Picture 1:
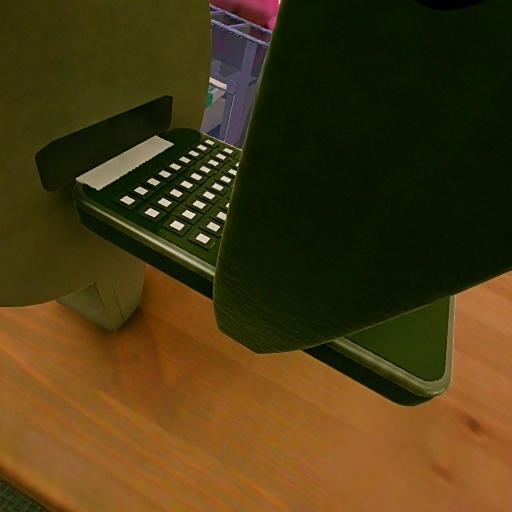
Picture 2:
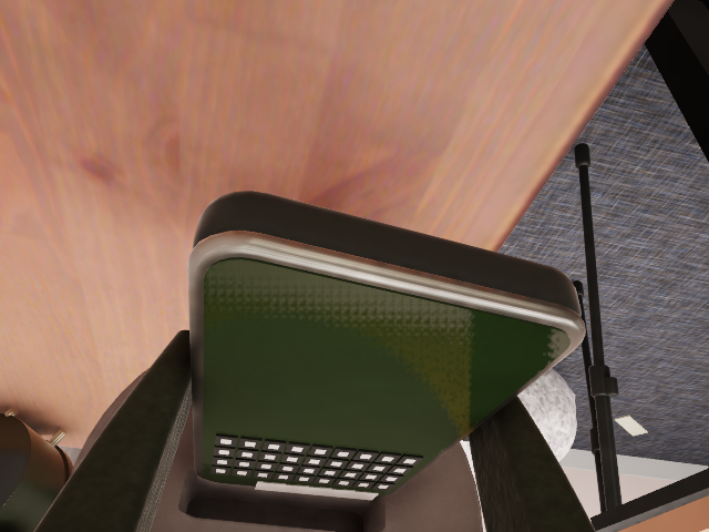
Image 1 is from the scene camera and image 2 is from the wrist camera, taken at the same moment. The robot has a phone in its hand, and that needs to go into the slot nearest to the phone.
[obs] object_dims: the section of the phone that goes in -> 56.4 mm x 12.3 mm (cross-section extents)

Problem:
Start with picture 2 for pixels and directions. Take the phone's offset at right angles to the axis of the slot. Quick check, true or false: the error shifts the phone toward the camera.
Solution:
False
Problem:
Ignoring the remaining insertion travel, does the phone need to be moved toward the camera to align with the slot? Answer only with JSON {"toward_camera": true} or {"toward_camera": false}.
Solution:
{"toward_camera": true}
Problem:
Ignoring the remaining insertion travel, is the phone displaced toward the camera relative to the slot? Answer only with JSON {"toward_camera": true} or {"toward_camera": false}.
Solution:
{"toward_camera": false}
